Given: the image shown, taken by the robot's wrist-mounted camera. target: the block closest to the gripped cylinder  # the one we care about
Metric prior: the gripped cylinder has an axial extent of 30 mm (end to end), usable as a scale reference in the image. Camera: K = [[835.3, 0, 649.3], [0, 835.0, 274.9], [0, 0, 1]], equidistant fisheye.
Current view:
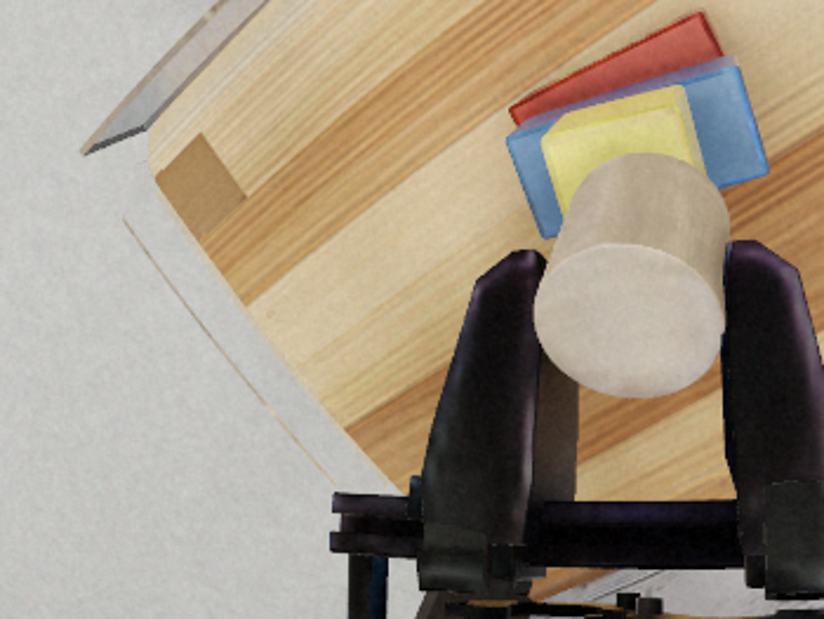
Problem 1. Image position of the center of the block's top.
[625, 186]
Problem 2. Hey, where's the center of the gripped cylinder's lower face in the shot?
[649, 224]
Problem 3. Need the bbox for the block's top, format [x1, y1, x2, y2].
[537, 103, 711, 265]
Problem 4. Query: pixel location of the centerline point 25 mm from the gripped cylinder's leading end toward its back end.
[631, 307]
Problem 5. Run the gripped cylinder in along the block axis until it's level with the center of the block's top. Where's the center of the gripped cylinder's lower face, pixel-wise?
[659, 182]
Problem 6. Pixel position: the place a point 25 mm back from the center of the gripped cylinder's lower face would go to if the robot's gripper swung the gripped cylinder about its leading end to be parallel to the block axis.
[636, 276]
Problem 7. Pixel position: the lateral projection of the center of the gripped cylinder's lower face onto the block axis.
[608, 228]
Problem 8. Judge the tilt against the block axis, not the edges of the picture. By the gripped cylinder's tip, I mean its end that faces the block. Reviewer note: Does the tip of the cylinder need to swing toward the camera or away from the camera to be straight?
The tip needs to swing 12° away from the camera.
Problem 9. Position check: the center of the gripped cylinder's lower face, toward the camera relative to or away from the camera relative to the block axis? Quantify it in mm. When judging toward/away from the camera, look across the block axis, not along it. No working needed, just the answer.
Toward, 3 mm
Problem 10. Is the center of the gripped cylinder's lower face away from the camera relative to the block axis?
No
